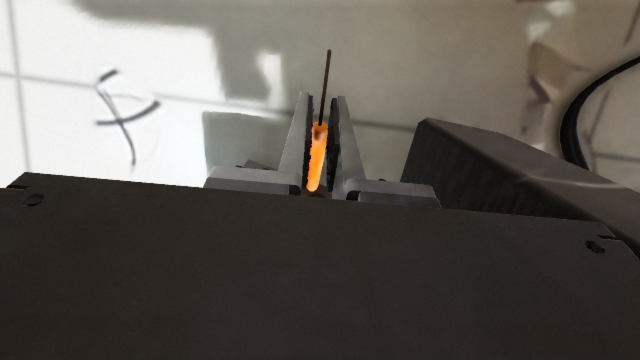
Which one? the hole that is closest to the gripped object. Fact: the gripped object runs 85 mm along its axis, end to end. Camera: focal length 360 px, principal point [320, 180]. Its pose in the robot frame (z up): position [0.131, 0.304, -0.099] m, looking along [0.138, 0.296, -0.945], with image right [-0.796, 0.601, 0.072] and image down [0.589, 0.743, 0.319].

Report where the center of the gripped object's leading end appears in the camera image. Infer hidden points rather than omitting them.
[311, 188]
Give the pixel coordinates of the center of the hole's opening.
[317, 202]
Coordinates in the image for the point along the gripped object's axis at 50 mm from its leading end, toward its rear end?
[320, 118]
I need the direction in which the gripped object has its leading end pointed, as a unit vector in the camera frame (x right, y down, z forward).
[-0.10, 0.68, 0.72]
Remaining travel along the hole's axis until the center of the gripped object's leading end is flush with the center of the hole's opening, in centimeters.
0.1 cm
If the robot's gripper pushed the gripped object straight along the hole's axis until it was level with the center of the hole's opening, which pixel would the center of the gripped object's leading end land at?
[311, 189]
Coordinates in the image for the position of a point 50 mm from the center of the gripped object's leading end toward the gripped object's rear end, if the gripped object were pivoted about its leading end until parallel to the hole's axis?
[328, 121]
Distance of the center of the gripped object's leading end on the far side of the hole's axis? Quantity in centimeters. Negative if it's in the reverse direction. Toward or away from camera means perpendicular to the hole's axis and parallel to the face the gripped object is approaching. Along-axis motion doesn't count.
+0.8
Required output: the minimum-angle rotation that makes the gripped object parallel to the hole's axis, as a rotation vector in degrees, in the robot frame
[-2, 0, -4]
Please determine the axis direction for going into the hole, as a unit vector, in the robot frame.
[0.63, 0.60, -0.50]
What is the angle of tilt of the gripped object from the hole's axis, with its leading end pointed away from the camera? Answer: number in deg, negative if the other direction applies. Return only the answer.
-0.7
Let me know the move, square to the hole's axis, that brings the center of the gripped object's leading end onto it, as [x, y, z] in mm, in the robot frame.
[0.4, 5.8, 7.5]
